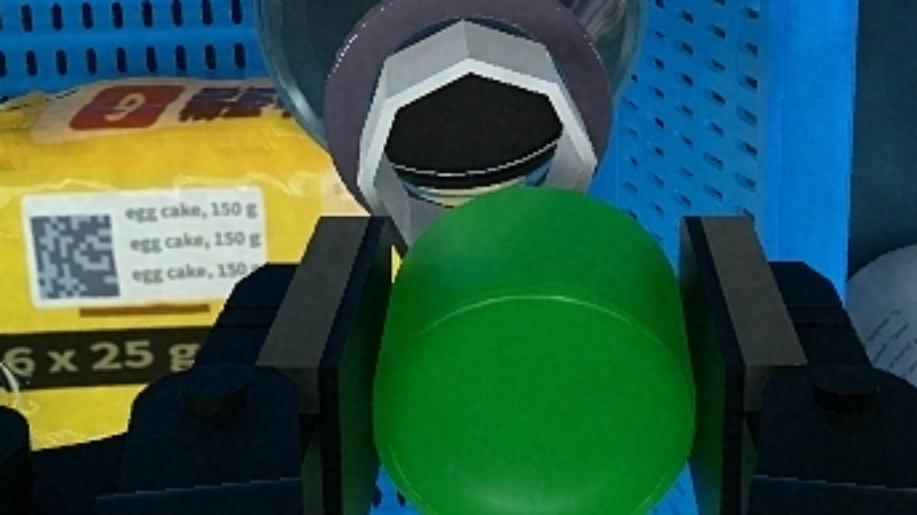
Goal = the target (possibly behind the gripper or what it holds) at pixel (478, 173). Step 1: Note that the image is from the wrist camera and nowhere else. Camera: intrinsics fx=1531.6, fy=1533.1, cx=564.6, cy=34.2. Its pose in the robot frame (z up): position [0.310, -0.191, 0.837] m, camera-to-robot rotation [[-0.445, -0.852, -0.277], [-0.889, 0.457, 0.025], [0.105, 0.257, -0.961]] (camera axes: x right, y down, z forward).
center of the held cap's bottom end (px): [535, 318]
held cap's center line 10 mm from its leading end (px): [534, 372]
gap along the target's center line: 6.8 mm
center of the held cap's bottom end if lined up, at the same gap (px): [481, 197]
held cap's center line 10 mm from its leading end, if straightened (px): [544, 362]
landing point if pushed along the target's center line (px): [530, 290]

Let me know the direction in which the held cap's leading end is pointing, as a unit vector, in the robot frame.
[0.06, -0.14, -0.99]

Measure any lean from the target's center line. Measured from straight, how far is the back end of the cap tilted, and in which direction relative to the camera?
5°, away from the camera

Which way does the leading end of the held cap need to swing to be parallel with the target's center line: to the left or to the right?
left

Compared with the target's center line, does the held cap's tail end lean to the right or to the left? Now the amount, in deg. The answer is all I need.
6 degrees left

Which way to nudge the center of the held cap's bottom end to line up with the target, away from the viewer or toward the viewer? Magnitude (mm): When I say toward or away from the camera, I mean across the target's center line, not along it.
14.3 mm toward

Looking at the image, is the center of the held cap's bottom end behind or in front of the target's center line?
behind

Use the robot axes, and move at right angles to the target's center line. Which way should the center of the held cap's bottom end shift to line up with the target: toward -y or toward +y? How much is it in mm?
1.2 mm -y
